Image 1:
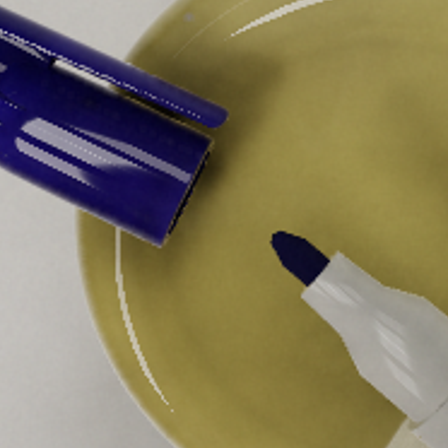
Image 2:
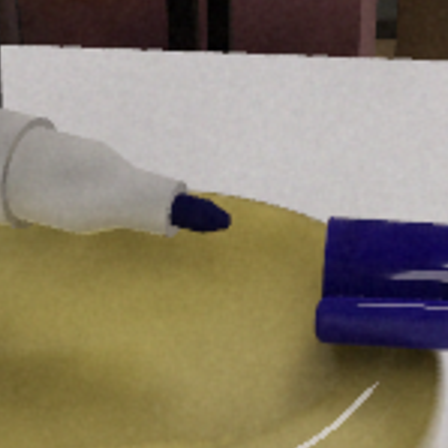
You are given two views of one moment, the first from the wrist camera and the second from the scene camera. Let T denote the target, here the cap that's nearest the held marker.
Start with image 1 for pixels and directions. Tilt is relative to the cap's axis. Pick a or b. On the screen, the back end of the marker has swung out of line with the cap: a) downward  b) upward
a
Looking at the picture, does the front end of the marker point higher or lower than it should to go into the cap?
higher
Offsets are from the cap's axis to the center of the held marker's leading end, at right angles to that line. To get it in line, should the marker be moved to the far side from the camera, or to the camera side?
To the far side from the camera, 9.6 mm.
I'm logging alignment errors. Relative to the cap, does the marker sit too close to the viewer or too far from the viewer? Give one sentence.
It sits too close to the viewer.
